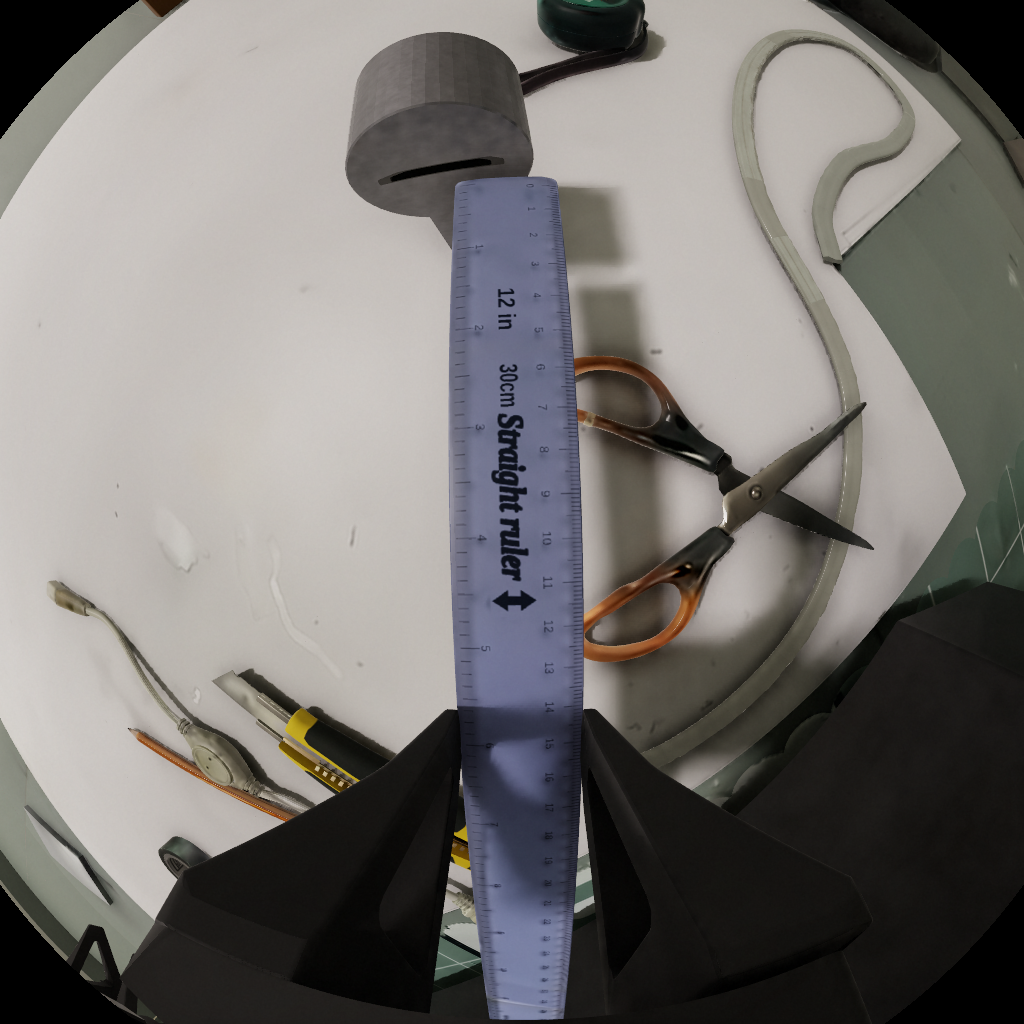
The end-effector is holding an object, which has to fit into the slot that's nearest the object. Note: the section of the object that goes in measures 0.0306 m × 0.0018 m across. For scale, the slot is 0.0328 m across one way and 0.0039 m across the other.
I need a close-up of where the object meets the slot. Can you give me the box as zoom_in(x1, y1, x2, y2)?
zoom_in(250, 0, 730, 480)
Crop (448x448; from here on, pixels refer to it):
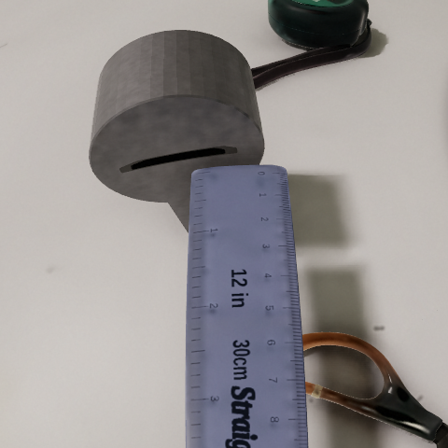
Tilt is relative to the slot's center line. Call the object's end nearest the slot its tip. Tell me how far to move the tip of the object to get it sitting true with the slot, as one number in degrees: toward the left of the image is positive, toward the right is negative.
4°
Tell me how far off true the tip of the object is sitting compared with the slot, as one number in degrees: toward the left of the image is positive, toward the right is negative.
-4°
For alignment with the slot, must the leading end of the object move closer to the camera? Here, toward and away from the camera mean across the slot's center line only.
No
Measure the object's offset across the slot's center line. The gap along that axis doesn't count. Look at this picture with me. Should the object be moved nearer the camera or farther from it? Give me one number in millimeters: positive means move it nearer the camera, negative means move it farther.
-3.0 mm
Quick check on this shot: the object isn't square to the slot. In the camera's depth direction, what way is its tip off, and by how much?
Away from the camera, 6°
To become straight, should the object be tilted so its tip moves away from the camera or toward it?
It should be tilted so its tip moves toward the camera.
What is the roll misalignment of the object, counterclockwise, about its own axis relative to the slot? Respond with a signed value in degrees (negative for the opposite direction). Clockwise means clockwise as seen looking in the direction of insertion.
-2
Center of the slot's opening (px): [176, 157]
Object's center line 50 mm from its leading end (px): [242, 291]
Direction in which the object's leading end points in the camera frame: [-0.03, -1.00, 0.04]
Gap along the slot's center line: 0.96 cm
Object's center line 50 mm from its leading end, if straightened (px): [254, 299]
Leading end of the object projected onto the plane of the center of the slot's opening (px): [236, 146]
